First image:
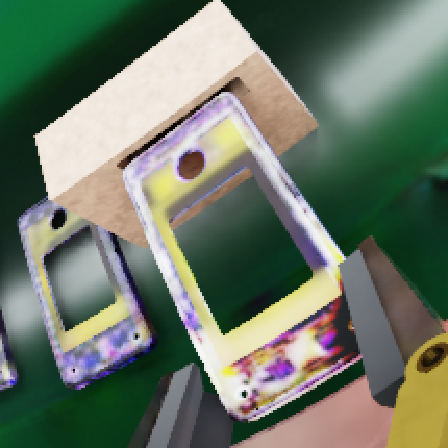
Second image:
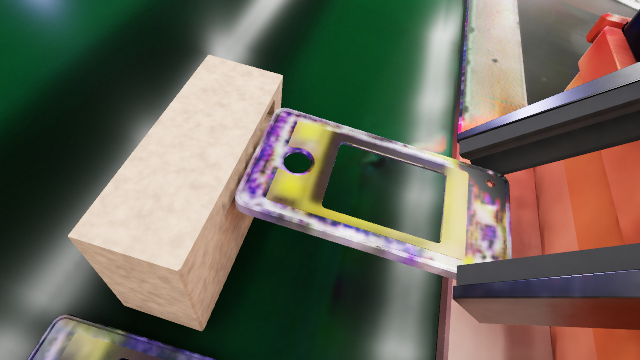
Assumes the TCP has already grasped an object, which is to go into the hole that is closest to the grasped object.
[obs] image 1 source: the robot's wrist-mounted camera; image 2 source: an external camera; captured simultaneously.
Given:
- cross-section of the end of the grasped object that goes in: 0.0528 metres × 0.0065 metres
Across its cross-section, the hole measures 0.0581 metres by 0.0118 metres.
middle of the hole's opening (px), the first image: (183, 129)
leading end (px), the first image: (176, 133)
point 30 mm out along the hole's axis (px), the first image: (212, 187)
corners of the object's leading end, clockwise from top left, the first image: (121, 168), (225, 88), (233, 96), (131, 173)
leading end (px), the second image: (256, 152)
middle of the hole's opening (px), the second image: (251, 153)
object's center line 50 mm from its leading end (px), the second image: (375, 189)
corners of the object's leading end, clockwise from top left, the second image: (276, 106), (275, 116), (232, 207), (232, 198)
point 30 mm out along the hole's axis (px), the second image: (320, 173)
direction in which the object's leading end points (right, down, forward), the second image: [-0.96, -0.29, 0.03]
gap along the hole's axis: 0.29 cm
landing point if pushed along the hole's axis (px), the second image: (249, 150)
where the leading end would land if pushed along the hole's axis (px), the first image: (174, 127)

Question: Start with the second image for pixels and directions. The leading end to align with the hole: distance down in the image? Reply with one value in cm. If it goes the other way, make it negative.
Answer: +0.07

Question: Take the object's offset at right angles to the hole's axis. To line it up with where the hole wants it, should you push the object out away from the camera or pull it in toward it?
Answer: Push out

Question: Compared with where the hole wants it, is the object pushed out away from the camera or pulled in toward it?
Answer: Pulled in

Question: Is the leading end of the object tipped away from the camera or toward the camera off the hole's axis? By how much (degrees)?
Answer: toward, 2 degrees

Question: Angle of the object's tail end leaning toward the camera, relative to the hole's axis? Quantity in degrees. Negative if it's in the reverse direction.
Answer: -2

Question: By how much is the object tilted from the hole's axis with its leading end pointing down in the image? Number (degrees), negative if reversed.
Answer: -1
